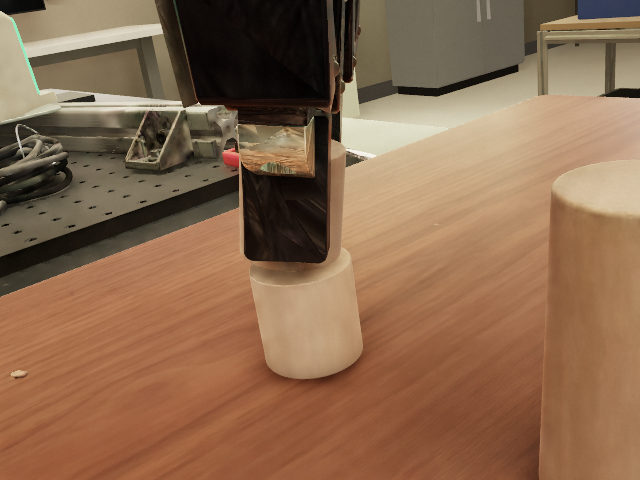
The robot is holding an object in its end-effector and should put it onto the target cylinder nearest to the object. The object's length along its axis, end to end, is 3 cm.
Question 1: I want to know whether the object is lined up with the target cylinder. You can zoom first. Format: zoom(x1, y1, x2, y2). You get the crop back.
zoom(160, 110, 390, 340)
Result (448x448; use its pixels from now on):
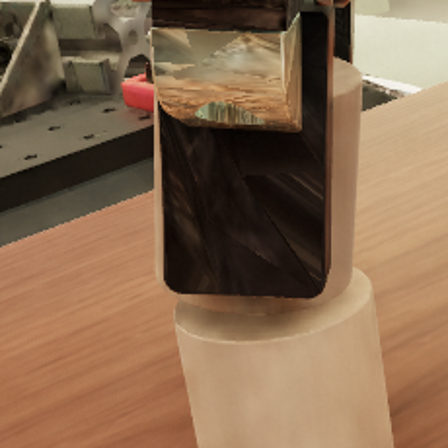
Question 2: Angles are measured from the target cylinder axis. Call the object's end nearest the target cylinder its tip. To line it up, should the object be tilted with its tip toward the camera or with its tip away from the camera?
Tilt it 2.5° with its tip toward the camera.
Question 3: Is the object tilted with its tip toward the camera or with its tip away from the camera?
It's tilted 2.5° with its tip away from the camera.
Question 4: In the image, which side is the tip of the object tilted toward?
Left
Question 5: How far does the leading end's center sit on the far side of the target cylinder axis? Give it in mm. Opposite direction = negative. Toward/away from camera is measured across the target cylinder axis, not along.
3
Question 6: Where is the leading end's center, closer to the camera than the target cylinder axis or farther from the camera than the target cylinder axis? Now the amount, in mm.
farther, 3 mm
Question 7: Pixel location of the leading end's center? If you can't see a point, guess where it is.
(254, 272)
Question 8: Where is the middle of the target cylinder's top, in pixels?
(272, 296)
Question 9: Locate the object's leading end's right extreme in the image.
(352, 271)
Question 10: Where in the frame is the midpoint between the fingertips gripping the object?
(265, 242)
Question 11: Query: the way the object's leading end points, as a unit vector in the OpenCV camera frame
[-0.03, 0.92, 0.39]
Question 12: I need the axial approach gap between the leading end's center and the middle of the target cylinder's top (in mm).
3 mm
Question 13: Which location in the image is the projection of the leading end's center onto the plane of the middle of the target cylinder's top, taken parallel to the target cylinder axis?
(256, 290)
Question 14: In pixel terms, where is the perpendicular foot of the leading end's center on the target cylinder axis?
(269, 278)
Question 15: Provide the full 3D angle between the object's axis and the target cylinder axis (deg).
9.6°
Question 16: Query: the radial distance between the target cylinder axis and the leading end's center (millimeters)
4 mm
